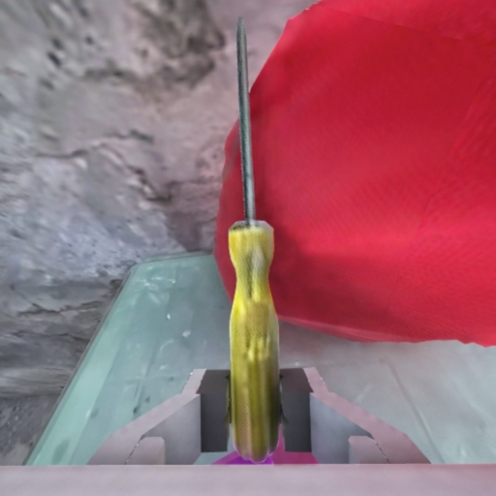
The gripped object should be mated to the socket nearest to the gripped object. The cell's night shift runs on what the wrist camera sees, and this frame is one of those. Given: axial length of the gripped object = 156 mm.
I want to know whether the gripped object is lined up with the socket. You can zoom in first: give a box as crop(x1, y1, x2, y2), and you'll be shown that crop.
crop(120, 206, 410, 496)
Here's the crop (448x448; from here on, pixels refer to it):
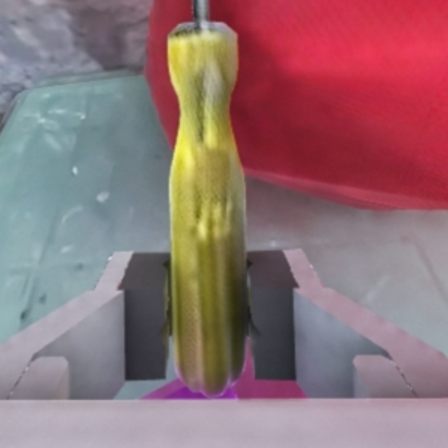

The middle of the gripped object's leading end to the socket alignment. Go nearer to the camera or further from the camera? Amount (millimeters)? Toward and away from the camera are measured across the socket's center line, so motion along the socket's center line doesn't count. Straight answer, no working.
Further, 6.6 mm

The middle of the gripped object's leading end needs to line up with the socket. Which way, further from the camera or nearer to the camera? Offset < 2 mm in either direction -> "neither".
Further

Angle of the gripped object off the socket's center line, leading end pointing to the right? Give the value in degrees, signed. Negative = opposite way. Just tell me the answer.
-4

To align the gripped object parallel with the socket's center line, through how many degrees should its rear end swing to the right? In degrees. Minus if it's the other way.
-4

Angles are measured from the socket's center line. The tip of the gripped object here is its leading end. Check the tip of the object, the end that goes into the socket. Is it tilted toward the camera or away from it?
Away from it

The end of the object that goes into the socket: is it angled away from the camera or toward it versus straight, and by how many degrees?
Away from the camera, 22°

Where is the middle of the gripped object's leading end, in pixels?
[209, 370]

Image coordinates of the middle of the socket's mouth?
[196, 409]

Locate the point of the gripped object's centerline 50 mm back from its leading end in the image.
[204, 163]

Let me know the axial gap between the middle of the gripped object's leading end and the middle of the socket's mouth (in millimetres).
9.8 mm

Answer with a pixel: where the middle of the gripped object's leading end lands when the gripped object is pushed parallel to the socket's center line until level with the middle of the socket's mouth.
[215, 424]

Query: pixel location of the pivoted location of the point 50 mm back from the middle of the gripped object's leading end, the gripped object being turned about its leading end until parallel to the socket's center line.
[187, 156]

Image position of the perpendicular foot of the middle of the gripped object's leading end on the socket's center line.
[191, 359]
